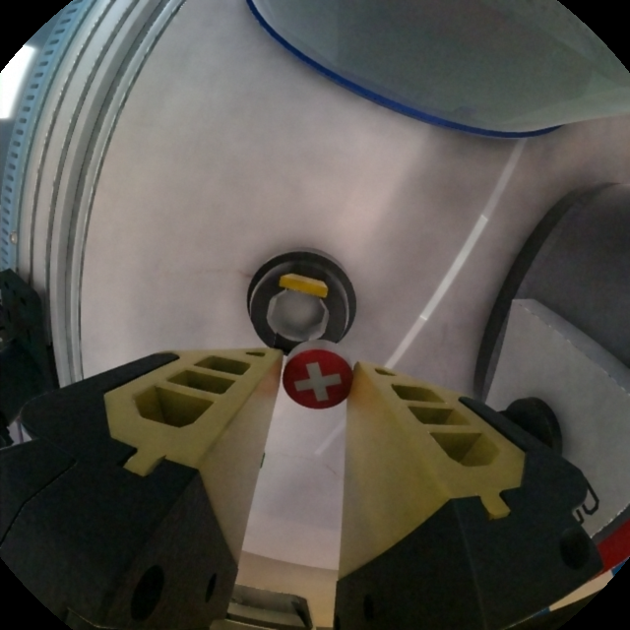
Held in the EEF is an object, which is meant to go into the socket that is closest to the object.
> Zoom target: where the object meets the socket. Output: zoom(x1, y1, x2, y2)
zoom(210, 230, 410, 430)
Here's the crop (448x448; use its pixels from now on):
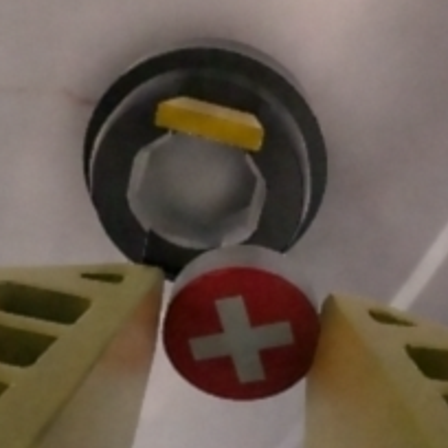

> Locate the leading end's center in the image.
(243, 310)

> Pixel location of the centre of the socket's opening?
(193, 203)

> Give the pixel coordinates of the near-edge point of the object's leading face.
(257, 244)

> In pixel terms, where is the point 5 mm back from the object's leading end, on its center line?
(241, 329)

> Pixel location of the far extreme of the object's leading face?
(230, 369)

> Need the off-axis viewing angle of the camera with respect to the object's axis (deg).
32

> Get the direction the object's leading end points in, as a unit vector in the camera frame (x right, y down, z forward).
[0.05, -0.35, 0.94]

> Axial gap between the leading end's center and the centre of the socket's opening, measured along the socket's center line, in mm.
31.0 mm

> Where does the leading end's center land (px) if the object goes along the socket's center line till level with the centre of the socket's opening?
(251, 218)

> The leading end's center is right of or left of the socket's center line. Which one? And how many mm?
11.3 mm right

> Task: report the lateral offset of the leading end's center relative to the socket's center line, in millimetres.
11.3
